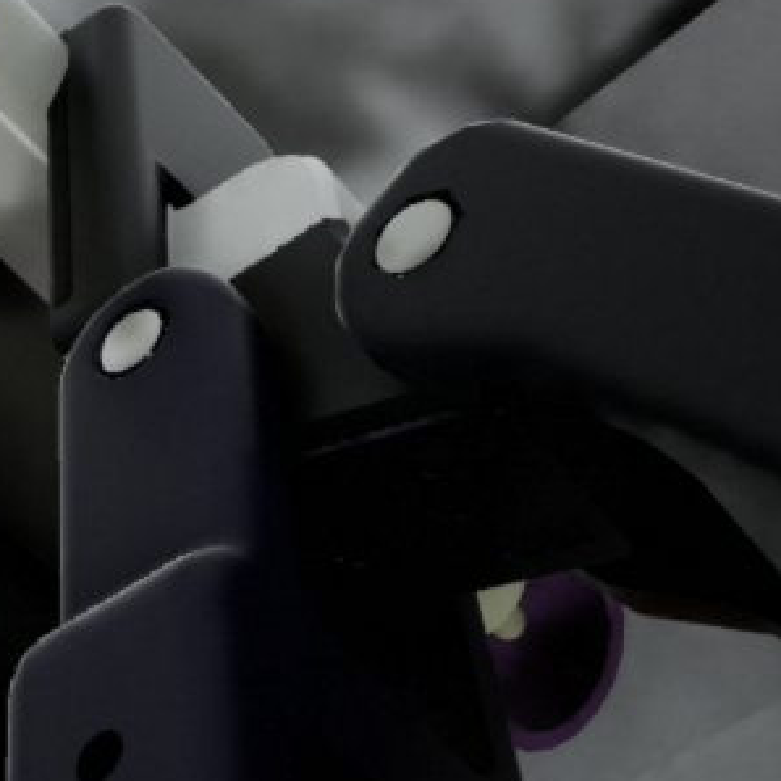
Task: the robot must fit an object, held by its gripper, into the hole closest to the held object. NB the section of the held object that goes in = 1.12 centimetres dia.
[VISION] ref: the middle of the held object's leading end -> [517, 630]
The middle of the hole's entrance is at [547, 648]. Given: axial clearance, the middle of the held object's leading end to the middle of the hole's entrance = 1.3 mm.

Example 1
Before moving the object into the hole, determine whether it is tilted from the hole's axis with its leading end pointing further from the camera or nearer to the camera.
Further

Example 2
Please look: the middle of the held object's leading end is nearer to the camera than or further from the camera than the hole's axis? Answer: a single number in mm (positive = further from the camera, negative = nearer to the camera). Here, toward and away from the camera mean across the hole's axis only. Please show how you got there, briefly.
Leading end at [517, 630], hole at [547, 648]
Gap along the axis ≈ 1.3 mm
Pushed straight in, it lands at [526, 635]
Its miss has a component of 24.1 px further from the camera
Scale that way ≈ 7.68 px/mm
Offset = 24.1 / 7.68 = 3.1 mm
Answer: 3.1

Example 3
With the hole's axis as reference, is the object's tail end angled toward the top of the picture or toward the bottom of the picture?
Up
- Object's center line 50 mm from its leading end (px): [193, 311]
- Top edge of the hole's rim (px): [578, 570]
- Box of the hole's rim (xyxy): [487, 568, 609, 732]
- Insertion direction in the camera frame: [0.73, 0.47, 0.49]
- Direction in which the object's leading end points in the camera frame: [0.57, 0.66, 0.48]
